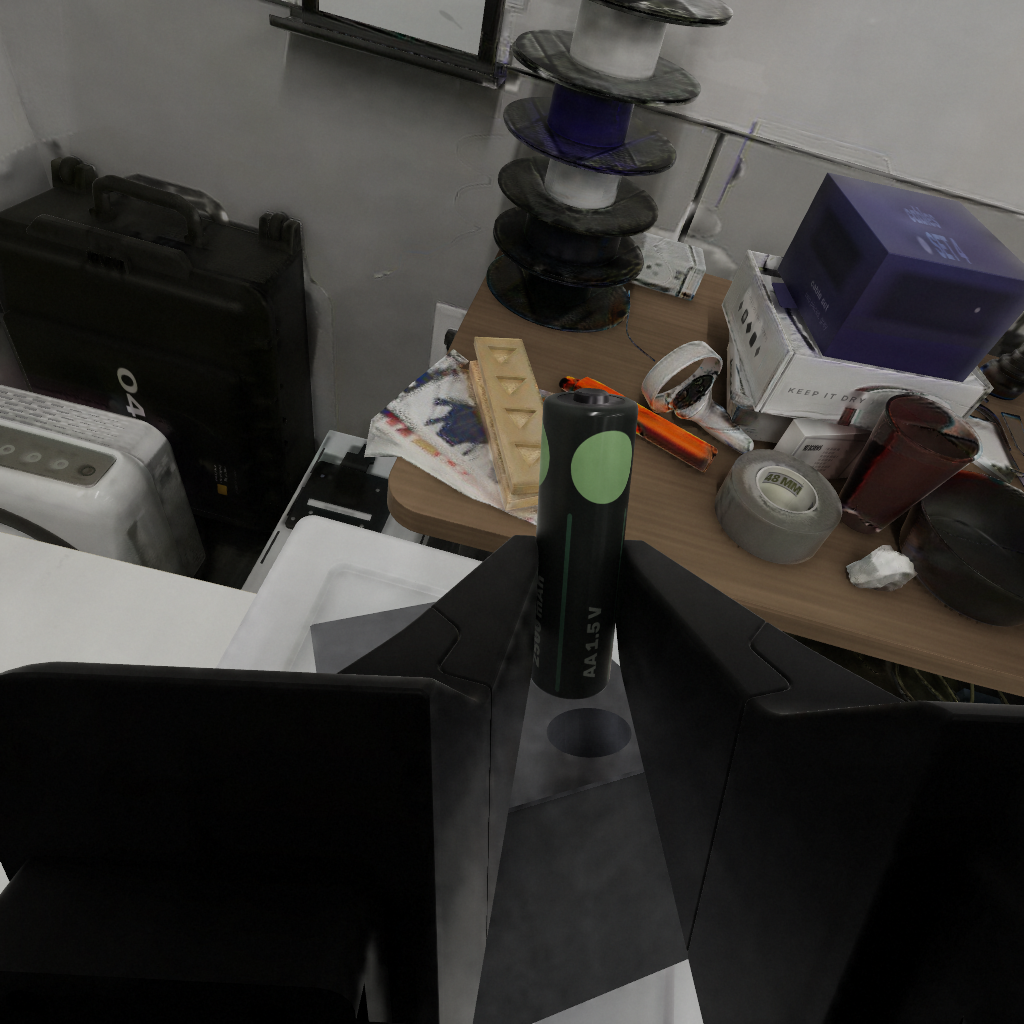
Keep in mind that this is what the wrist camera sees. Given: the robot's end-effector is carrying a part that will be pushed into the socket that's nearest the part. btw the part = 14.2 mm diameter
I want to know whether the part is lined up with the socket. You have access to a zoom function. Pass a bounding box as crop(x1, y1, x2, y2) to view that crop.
crop(340, 360, 900, 920)
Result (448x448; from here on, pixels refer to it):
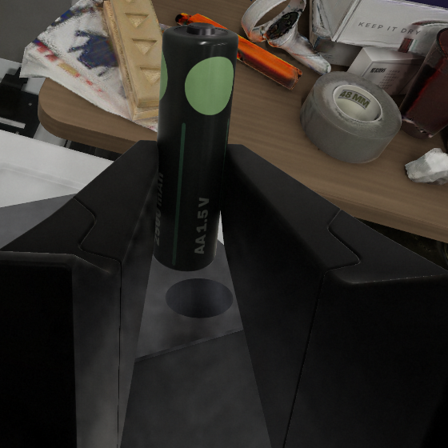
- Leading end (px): (183, 253)
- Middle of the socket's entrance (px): (199, 297)
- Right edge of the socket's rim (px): (233, 297)
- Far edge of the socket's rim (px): (197, 278)
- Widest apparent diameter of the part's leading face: 64 px
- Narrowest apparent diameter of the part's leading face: 38 px
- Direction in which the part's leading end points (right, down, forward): [-0.03, 0.93, 0.37]
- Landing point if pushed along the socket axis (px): (184, 292)

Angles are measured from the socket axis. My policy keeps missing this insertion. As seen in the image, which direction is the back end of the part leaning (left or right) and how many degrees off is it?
Right, 6 degrees

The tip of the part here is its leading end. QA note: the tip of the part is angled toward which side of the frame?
Left

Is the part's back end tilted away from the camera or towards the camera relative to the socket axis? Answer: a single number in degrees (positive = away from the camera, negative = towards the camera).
-6

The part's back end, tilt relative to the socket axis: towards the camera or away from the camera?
Towards

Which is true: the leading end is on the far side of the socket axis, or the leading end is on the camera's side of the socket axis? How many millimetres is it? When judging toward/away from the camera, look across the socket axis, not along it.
Far side, 1.8 mm
